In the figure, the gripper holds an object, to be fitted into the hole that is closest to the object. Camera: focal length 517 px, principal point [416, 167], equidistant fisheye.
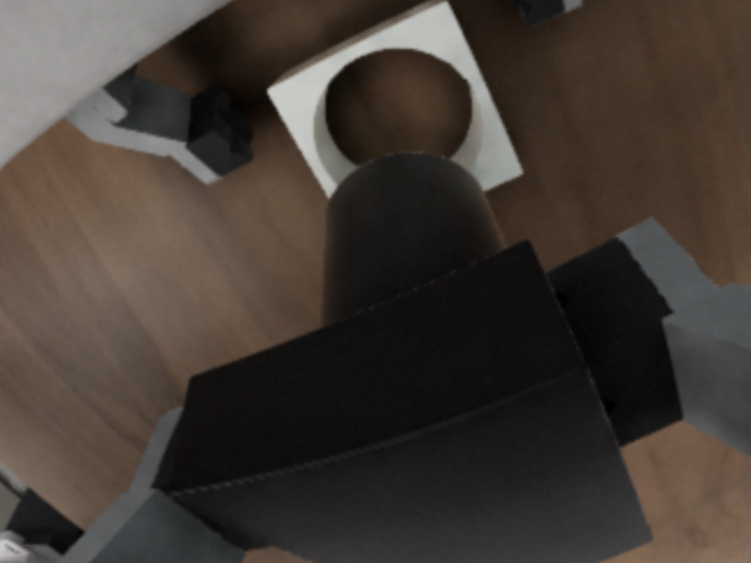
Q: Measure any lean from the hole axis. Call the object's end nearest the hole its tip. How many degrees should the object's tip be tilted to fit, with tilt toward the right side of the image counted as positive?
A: 4.6°
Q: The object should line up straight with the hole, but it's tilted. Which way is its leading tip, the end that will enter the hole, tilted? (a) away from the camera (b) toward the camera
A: b
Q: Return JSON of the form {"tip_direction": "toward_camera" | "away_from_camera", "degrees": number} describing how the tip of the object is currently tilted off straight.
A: {"tip_direction": "toward_camera", "degrees": 8.4}
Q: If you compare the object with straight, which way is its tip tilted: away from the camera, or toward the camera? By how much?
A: Toward the camera, 8.4 degrees
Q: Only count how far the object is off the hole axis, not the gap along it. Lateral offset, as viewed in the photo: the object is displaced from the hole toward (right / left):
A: Right
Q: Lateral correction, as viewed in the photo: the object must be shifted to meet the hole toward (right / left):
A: Left
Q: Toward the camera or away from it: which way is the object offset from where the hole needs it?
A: Away
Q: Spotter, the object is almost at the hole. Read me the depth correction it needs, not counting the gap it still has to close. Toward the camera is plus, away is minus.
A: +14 mm
